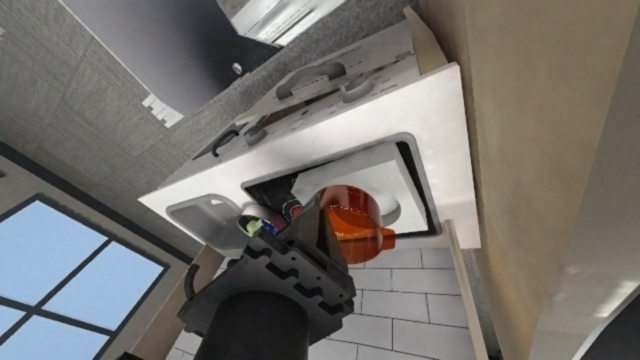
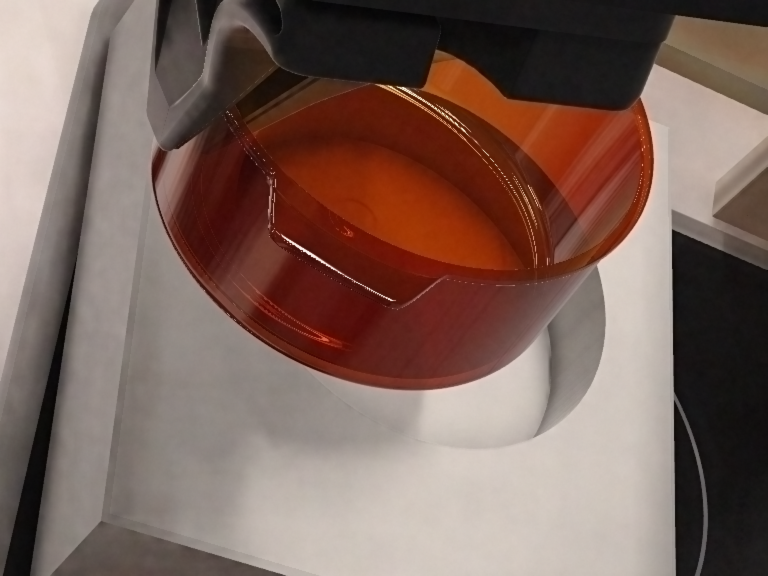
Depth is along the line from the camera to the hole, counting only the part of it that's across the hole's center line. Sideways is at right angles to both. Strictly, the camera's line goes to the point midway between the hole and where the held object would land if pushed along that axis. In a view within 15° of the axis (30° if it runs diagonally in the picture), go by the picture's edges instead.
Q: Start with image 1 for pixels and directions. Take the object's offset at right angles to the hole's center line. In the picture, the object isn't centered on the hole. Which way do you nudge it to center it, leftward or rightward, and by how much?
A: Rightward, 25 mm
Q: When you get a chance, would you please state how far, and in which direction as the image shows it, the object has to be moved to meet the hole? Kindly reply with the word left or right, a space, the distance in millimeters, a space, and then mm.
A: right 25 mm
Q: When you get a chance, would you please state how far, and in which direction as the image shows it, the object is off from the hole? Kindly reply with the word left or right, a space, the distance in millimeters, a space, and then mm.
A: left 25 mm
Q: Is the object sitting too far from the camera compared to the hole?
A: No
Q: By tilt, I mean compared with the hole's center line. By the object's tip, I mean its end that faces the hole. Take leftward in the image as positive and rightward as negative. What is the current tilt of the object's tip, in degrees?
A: 2°
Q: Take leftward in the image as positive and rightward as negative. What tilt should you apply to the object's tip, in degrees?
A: -2°
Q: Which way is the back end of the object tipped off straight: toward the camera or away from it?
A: The back end is tipped toward the camera.
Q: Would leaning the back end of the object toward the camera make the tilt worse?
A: Yes
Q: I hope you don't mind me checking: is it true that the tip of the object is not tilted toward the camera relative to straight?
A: Yes
